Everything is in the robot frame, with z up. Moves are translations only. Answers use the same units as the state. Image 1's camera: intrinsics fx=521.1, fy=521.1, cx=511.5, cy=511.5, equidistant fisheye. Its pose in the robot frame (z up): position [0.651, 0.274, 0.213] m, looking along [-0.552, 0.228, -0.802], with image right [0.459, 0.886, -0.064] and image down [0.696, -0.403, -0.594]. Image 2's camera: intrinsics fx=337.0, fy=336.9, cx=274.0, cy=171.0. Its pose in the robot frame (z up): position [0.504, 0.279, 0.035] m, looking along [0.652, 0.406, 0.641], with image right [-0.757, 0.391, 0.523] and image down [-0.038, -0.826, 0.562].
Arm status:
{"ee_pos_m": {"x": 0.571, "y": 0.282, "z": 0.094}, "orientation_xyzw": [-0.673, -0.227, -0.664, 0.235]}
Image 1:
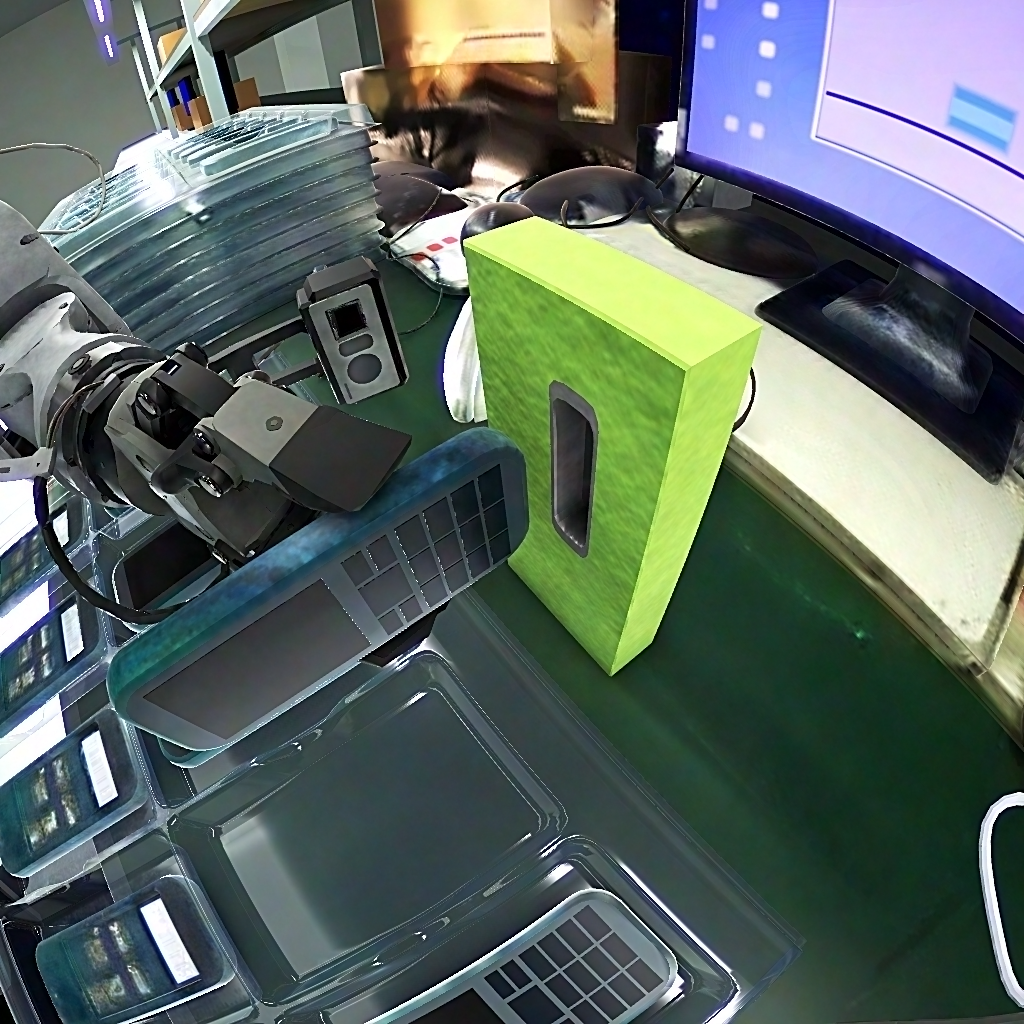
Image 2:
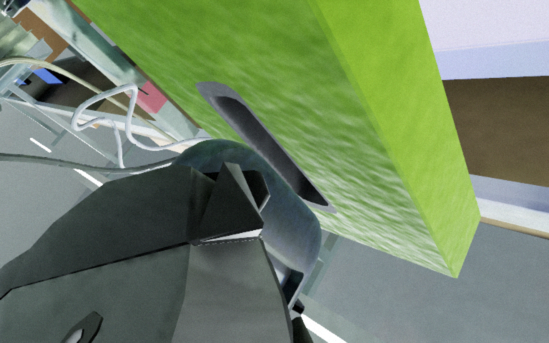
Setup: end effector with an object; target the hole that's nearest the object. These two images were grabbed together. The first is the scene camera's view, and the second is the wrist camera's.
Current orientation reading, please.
[-0.673, -0.227, -0.664, 0.235]
